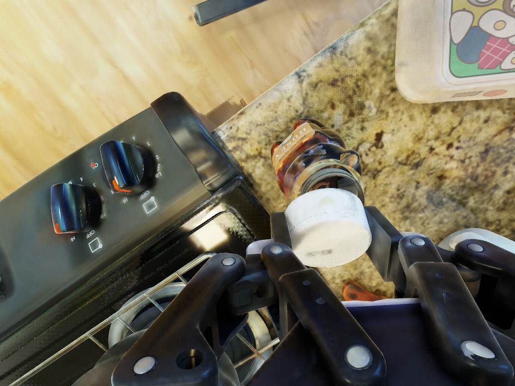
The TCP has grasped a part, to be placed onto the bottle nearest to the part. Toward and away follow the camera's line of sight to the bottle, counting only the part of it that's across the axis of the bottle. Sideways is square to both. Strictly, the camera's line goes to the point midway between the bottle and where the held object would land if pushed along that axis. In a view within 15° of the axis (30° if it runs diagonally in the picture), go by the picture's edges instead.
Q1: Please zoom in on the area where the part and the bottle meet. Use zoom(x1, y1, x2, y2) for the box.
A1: zoom(240, 140, 410, 310)
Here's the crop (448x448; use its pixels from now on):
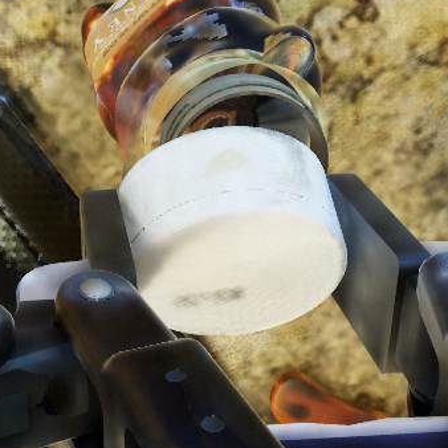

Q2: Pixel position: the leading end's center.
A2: (218, 199)

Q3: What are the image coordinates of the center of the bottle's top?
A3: (248, 167)

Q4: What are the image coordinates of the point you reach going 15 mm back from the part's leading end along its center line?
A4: (232, 261)

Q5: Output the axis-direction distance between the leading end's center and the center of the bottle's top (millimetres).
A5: 10.0 mm

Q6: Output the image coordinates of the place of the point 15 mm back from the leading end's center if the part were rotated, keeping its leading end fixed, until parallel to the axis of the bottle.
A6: (234, 233)

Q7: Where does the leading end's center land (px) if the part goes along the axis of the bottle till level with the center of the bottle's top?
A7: (209, 179)

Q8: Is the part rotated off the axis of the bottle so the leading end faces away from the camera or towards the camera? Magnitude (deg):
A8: Towards, 23.5°

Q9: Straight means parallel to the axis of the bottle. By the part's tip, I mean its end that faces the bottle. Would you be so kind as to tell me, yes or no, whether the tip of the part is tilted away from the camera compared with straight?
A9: No

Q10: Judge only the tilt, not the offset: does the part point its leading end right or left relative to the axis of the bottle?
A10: Right

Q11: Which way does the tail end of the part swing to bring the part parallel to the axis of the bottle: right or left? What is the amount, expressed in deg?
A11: Right, 10.9°
